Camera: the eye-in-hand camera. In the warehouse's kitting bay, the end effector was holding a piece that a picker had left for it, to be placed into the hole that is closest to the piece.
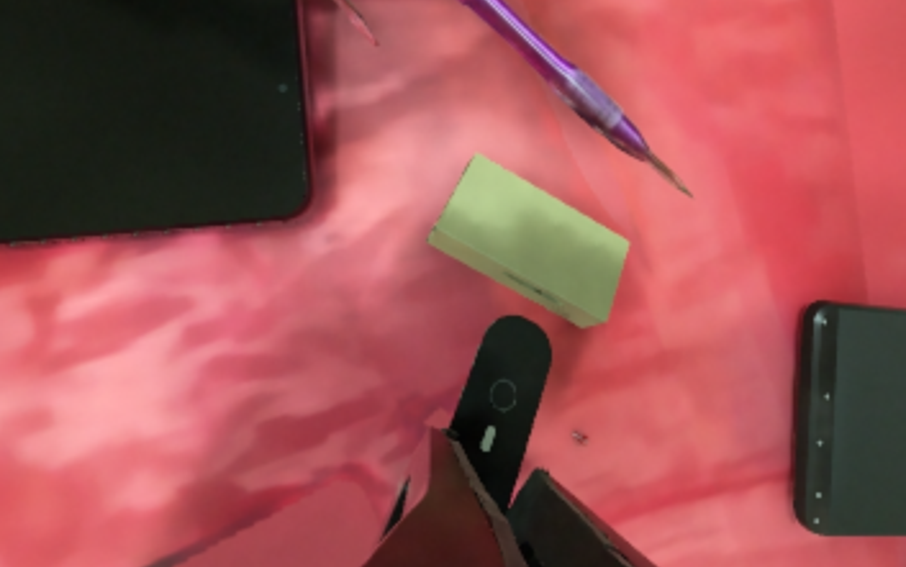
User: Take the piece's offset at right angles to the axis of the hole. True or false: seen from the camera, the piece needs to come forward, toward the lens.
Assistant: False
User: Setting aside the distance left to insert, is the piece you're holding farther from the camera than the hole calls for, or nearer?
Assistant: Nearer
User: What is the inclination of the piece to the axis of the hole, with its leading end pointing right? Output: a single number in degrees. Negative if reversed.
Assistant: -2
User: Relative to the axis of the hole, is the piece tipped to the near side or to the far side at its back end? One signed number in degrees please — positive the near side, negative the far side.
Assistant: -2
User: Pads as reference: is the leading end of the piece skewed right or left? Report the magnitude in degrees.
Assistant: 0°
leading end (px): (527, 319)
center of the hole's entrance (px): (533, 288)
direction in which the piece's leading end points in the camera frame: [0.34, -0.81, 0.48]
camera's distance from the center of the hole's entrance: 12.1 cm
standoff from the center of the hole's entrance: 0.009 m
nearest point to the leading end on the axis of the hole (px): (520, 322)
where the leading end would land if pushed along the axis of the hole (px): (541, 284)
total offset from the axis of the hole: 0.005 m
